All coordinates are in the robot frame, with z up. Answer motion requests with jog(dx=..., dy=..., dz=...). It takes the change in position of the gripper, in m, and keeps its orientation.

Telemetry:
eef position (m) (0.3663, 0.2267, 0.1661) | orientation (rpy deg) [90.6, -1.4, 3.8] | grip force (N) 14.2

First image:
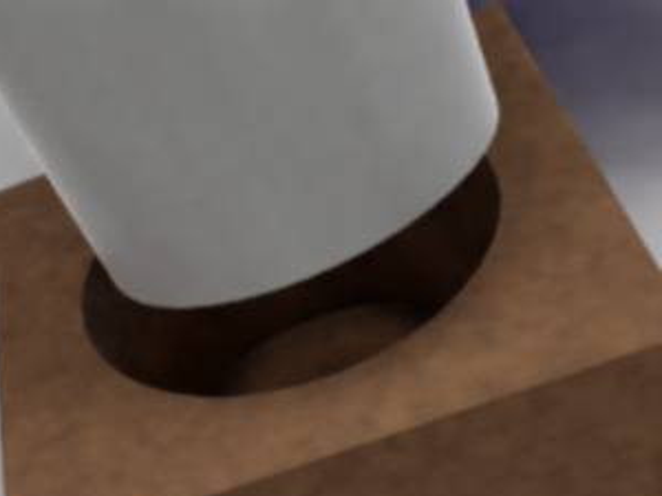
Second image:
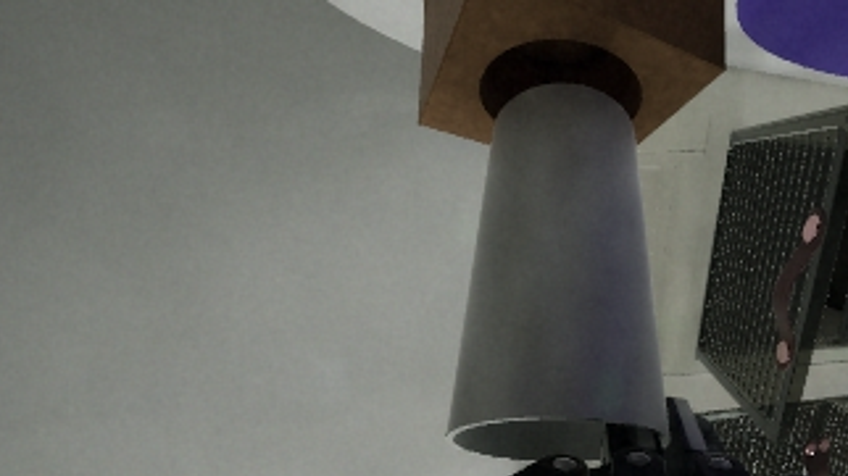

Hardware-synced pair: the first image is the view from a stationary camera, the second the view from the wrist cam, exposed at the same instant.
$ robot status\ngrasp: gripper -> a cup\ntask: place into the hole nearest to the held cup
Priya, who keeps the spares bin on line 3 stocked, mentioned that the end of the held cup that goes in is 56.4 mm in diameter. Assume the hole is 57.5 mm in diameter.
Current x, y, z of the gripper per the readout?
(0.3663, 0.2267, 0.1661)
